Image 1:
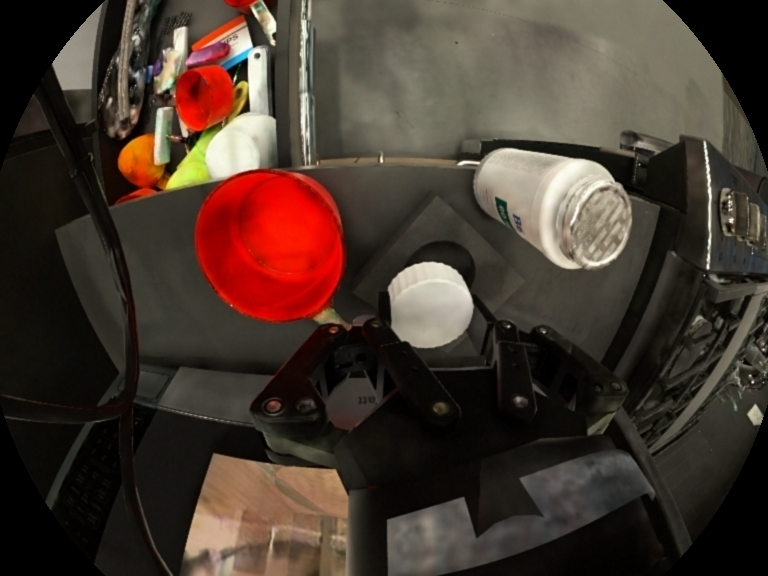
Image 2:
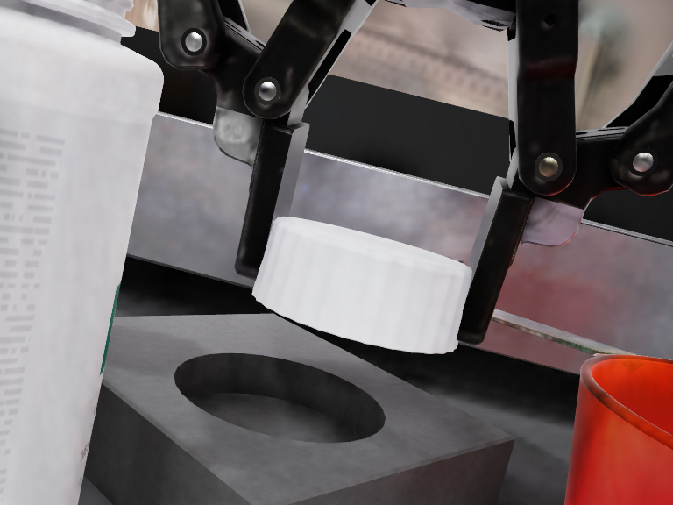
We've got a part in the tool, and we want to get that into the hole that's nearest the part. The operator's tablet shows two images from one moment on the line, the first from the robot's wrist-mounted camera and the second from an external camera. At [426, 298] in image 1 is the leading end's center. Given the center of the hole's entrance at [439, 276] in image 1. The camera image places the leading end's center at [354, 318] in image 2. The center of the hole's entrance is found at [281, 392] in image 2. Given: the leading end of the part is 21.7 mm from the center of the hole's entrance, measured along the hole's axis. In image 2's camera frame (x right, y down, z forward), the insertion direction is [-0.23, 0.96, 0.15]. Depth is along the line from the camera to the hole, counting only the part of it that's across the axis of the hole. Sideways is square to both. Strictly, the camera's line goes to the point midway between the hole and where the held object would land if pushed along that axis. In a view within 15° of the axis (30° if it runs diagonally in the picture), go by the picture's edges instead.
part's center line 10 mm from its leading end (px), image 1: [429, 308]
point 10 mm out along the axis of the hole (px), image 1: [443, 283]
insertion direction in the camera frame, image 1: [-0.04, -0.50, 0.87]
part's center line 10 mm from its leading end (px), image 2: [364, 278]
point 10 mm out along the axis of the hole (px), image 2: [290, 354]
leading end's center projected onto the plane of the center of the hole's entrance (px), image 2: [333, 400]
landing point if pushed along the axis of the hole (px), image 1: [421, 281]

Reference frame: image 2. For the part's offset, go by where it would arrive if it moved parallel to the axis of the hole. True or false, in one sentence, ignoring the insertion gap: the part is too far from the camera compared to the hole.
True, it is too far from the camera.

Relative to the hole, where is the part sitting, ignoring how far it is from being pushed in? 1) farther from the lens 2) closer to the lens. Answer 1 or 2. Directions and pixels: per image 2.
1

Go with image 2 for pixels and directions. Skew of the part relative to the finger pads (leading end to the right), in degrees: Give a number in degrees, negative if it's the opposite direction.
1

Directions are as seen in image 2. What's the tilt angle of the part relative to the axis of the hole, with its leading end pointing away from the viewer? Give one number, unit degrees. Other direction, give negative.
-3

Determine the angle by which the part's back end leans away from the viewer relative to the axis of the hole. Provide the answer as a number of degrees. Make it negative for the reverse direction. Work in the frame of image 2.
3
